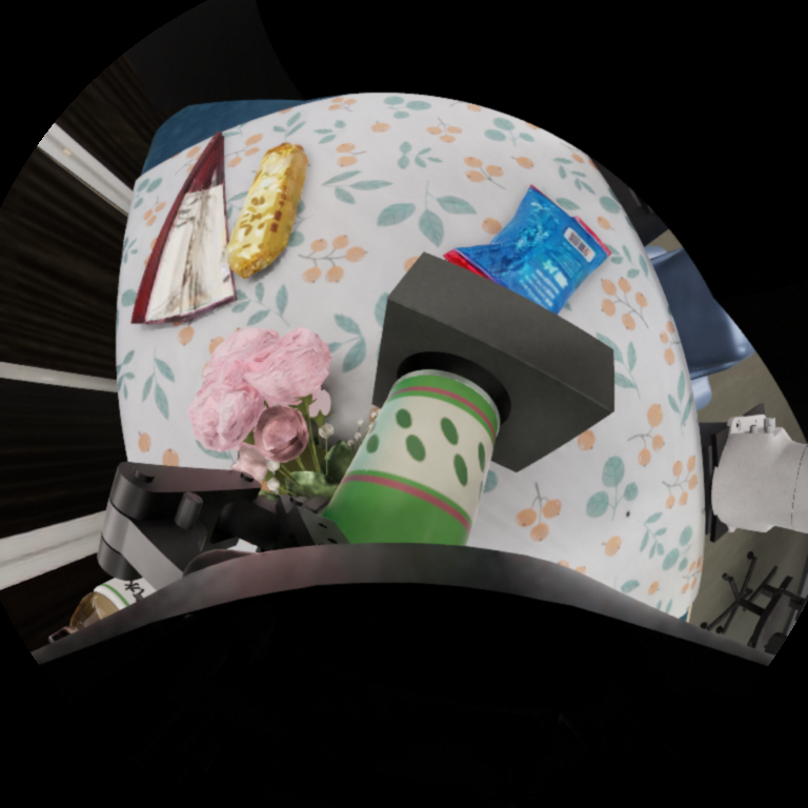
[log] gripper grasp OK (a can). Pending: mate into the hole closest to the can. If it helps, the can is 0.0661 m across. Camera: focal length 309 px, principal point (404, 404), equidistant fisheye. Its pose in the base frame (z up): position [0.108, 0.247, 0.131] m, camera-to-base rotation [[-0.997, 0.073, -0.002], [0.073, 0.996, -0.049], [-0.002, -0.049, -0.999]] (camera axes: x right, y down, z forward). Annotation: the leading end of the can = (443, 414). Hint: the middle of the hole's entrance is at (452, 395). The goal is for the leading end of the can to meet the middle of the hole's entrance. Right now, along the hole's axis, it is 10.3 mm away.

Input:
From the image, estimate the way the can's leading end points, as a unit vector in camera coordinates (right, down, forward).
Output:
[0.36, -0.70, 0.61]

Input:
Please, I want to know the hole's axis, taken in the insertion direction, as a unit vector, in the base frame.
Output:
[-0.46, -0.77, -0.44]

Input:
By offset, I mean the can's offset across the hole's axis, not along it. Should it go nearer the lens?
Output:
Yes

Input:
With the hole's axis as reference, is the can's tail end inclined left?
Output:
no

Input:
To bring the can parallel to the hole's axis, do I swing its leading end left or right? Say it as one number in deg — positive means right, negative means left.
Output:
2

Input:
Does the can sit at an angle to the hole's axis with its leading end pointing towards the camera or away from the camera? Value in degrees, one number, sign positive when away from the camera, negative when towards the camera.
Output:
9

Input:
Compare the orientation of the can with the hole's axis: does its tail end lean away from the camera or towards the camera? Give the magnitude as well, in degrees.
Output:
towards, 9 deg

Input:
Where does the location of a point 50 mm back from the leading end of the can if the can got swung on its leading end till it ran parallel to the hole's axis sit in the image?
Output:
(408, 492)

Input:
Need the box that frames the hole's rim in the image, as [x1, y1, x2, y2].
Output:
[397, 351, 511, 430]

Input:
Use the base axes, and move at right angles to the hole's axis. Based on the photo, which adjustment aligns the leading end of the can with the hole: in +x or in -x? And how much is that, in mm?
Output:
-x, 1 mm

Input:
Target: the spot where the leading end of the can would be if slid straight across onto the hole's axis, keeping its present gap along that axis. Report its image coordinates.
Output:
(446, 409)

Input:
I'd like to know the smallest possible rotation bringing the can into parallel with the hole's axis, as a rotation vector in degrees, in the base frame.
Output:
[-8, 5, -1]

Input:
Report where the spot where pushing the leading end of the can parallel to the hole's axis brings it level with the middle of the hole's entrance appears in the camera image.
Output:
(449, 400)

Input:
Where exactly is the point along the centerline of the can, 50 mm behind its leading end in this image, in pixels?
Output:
(413, 488)

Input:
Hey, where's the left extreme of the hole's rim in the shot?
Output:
(396, 372)

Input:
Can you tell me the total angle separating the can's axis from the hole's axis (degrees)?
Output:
10 deg
